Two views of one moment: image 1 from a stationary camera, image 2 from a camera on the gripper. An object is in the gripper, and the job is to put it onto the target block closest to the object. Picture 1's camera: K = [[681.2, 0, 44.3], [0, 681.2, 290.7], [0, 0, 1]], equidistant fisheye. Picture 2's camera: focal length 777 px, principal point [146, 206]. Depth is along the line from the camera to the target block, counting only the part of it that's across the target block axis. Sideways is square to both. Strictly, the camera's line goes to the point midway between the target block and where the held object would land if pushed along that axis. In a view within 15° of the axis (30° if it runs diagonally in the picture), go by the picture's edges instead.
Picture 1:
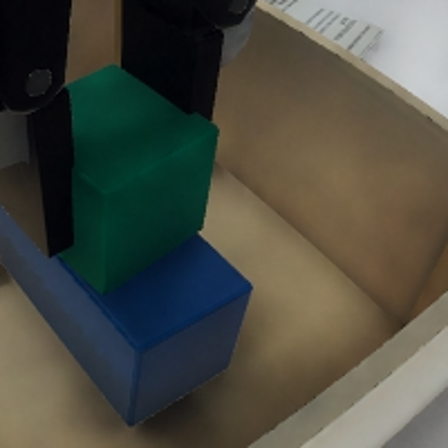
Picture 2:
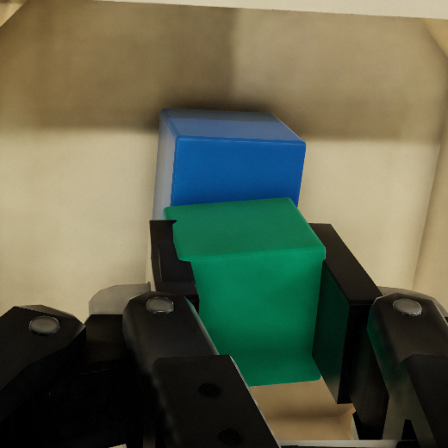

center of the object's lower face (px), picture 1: [108, 221]
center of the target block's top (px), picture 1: [112, 225]
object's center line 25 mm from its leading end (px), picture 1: [109, 129]
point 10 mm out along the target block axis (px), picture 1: [112, 191]
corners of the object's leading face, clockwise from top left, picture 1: [12, 214], [111, 158], [205, 228], [103, 298]
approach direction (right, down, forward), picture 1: [0.06, 0.63, 0.78]
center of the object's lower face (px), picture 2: [228, 262]
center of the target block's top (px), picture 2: [228, 265]
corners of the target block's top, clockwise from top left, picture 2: [175, 136], [308, 141], [275, 378], [156, 376]
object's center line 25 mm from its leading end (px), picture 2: [250, 315]
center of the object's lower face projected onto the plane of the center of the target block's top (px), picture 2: [227, 261]
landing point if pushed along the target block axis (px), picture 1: [108, 223]

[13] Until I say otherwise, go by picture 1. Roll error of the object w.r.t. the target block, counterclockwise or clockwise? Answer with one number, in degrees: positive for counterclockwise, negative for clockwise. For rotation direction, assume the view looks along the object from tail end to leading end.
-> +7

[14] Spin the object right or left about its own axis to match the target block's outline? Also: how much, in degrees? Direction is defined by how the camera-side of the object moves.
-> left, 7 degrees

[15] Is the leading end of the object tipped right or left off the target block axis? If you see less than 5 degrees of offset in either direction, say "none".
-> none

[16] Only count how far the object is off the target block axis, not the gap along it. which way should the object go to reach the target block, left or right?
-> right

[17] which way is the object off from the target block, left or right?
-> left

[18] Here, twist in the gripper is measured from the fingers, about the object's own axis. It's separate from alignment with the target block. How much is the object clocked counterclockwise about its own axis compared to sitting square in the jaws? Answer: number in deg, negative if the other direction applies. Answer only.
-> +5

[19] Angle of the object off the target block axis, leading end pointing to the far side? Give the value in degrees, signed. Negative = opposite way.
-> 0
